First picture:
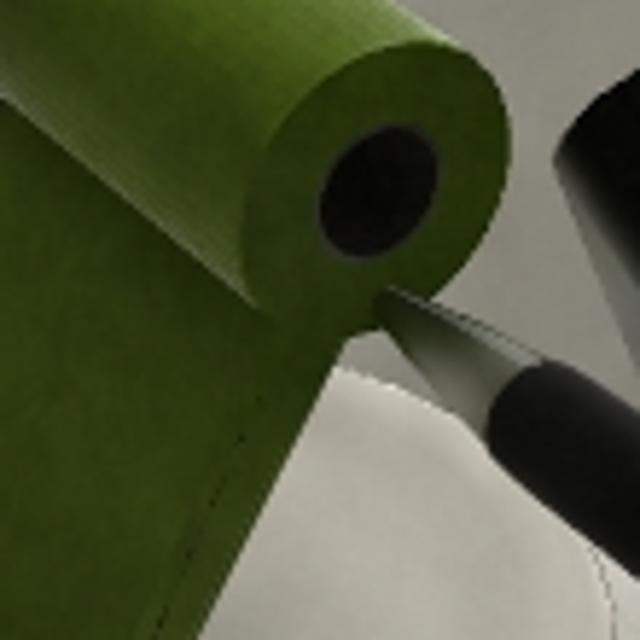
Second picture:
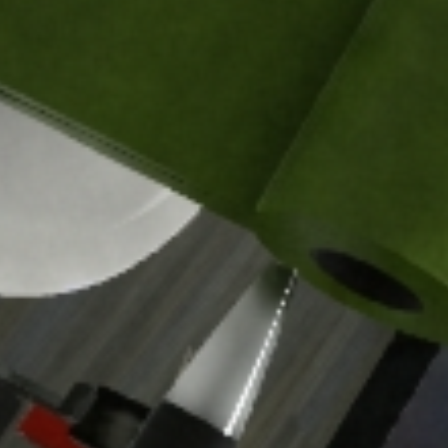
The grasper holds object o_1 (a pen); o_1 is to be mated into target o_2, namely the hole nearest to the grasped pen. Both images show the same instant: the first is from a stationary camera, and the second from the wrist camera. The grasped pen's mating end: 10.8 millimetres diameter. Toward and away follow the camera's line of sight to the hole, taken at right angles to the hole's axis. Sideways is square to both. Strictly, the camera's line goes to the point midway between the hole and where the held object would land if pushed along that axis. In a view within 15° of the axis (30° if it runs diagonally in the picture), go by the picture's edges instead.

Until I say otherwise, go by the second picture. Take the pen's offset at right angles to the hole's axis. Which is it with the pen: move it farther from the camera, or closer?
Move it closer to the camera, 5 mm.

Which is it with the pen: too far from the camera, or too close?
Too far from the camera, 5 mm.

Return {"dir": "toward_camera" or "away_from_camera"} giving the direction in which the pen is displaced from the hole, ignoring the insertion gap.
{"dir": "away_from_camera"}

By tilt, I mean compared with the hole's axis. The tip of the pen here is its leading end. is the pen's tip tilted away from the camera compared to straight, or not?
no

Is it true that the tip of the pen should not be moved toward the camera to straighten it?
Yes

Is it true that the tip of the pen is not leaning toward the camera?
No

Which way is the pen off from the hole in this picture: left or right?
left

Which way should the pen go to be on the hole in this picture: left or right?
right

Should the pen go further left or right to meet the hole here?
right
